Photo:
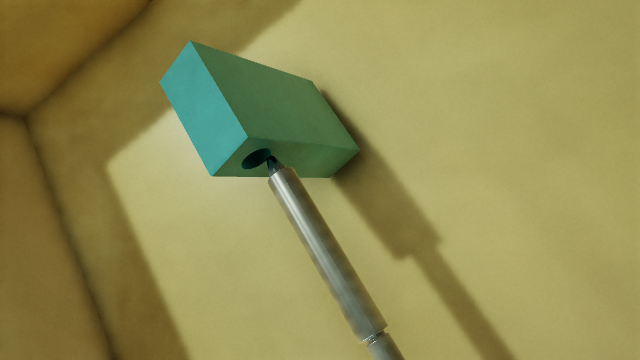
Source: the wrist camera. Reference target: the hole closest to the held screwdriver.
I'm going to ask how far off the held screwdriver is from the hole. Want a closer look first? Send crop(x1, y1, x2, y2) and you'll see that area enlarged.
crop(210, 90, 360, 240)
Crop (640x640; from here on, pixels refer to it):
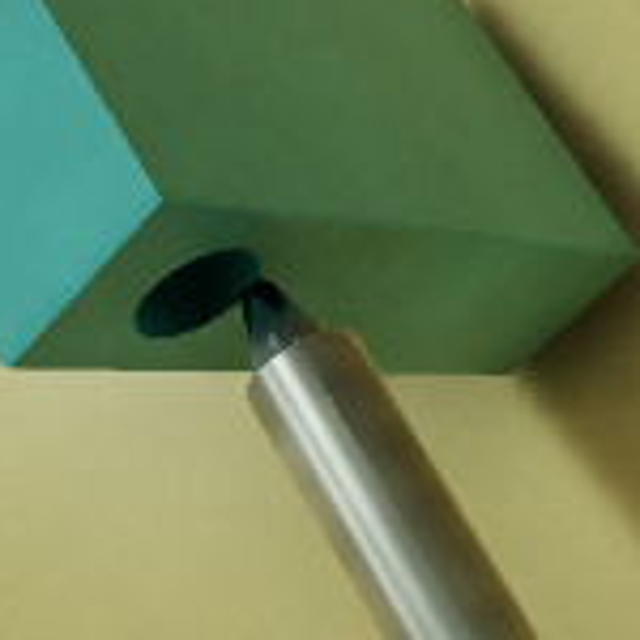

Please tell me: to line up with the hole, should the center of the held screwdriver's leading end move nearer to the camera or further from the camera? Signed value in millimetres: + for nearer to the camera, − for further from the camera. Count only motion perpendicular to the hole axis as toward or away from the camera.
2.1

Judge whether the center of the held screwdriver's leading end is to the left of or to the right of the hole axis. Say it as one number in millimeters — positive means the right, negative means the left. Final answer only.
3.4

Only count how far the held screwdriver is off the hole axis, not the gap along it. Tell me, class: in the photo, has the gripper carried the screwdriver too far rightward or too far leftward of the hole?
It has carried it too far rightward.

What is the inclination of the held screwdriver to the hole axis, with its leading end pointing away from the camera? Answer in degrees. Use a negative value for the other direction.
1

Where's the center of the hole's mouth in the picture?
(197, 294)

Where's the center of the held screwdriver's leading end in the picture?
(251, 283)

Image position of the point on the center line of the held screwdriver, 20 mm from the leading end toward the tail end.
(398, 529)

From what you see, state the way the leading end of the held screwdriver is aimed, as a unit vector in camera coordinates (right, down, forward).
[-0.50, -0.79, 0.36]

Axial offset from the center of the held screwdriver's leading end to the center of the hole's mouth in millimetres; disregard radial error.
0.3 mm

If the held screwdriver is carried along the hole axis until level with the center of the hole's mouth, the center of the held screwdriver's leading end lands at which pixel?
(250, 280)

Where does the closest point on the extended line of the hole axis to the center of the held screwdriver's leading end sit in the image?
(199, 297)
